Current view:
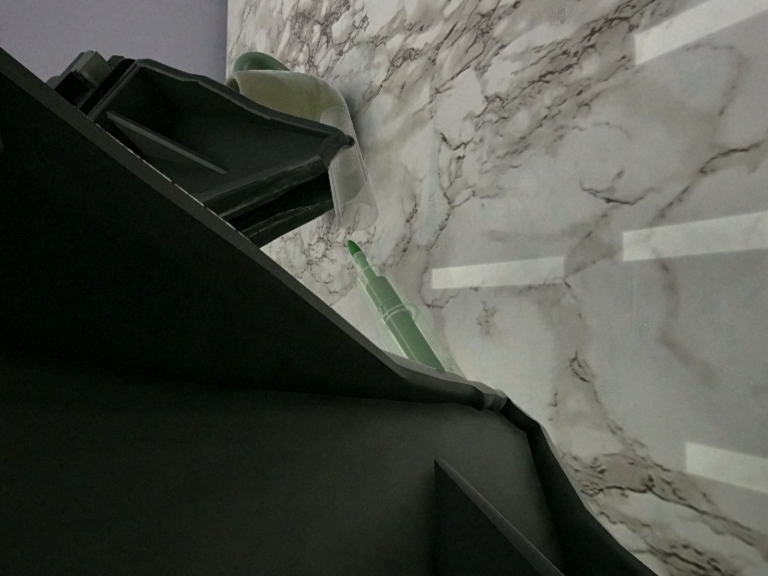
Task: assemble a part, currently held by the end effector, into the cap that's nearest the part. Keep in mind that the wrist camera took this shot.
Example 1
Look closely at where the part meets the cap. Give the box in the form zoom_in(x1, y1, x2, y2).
zoom_in(260, 180, 410, 330)
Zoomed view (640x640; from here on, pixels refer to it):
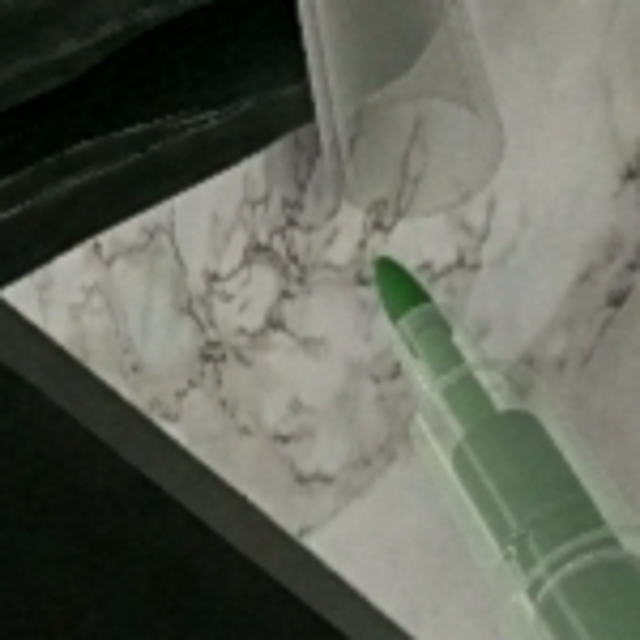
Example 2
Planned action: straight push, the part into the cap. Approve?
Not yet. Swing the part's tail end 14 degrees to the left and 4 degrees away from the viewer, pivoting on its leading end. Move the part 3.3 mm to the right. Then slide it straight in.
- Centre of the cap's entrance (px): (416, 155)
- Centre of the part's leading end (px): (379, 258)
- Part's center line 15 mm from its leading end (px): (489, 434)
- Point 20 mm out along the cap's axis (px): (480, 419)
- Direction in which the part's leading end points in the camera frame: [-0.42, -0.65, 0.63]
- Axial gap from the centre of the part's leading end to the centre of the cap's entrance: 8.0 mm
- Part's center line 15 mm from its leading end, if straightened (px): (425, 468)
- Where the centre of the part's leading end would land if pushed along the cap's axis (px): (357, 158)
